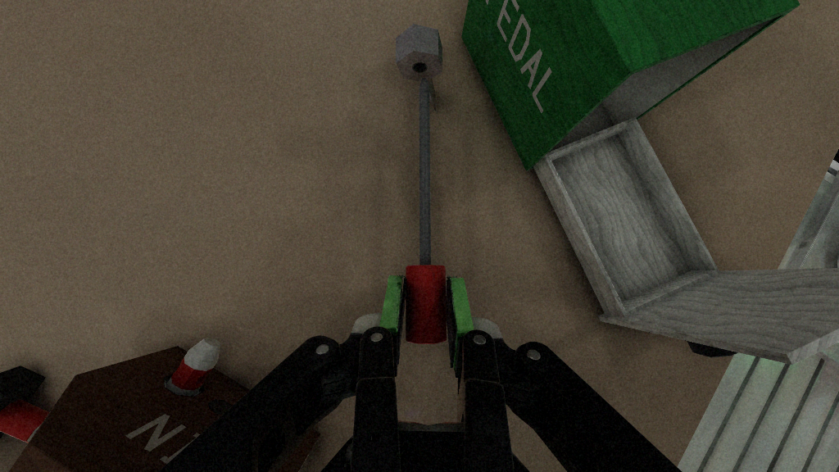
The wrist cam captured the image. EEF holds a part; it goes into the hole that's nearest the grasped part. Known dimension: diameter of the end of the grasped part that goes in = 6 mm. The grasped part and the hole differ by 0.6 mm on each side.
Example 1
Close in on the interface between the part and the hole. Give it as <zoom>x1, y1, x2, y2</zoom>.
<zoom>380, 40, 480, 140</zoom>
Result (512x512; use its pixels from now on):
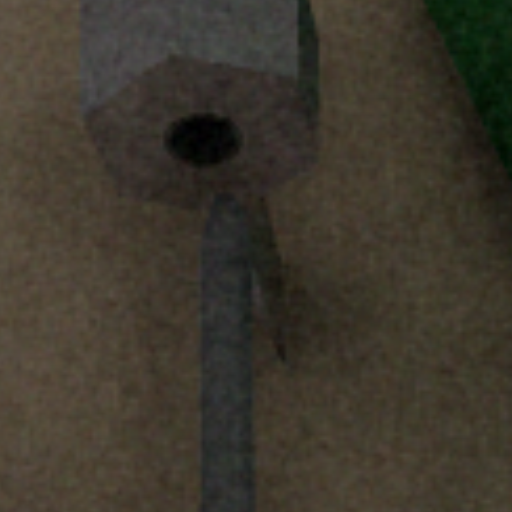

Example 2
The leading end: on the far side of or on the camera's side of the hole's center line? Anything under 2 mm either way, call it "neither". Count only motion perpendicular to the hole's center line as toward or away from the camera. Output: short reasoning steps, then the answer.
Leading end at (225, 196), hole at (203, 140)
Gap along the axis ≈ 3.0 mm
Pushed straight in, it lands at (224, 172)
Its miss has a component of 32.0 px away from the camera
Scale that way ≈ 6.09 px/mm
Offset = 32.0 / 6.09 = 5.3 mm
=> Far side
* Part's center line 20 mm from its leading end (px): (226, 363)
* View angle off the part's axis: 54 deg
